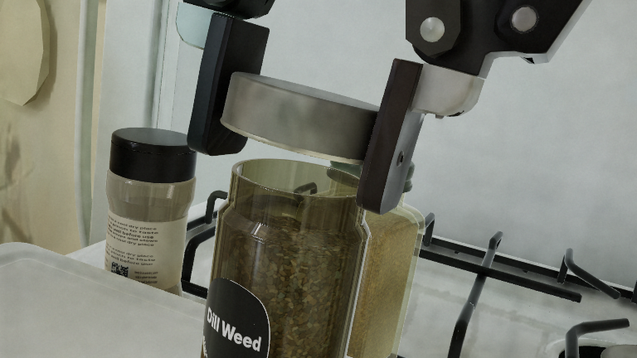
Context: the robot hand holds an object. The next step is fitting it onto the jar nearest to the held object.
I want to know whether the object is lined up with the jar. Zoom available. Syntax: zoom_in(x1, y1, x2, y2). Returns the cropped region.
zoom_in(180, 0, 450, 270)
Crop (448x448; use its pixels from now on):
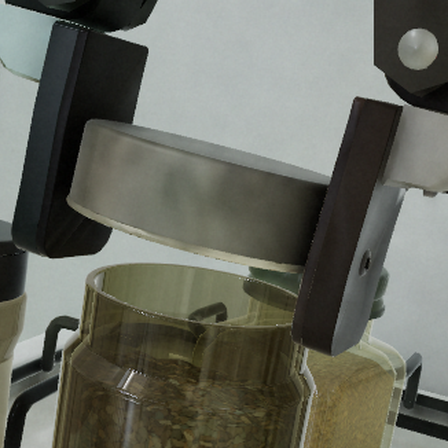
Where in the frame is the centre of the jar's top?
[201, 292]
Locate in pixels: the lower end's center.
[203, 234]
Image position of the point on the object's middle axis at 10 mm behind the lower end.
[218, 174]
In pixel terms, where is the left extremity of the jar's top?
[85, 273]
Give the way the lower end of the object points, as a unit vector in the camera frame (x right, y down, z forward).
[-0.25, 0.95, 0.19]
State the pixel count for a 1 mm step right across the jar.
5.9
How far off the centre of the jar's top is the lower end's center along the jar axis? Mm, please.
11 mm
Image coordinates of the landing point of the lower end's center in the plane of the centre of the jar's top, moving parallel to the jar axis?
[193, 297]
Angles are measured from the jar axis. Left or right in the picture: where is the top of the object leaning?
Right
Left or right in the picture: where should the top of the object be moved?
Left
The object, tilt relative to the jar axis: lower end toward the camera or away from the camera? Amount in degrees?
toward, 3°
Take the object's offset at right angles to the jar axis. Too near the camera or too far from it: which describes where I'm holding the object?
Too near the camera.
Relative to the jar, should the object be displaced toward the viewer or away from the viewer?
Away from the viewer
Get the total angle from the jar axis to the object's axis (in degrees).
6°
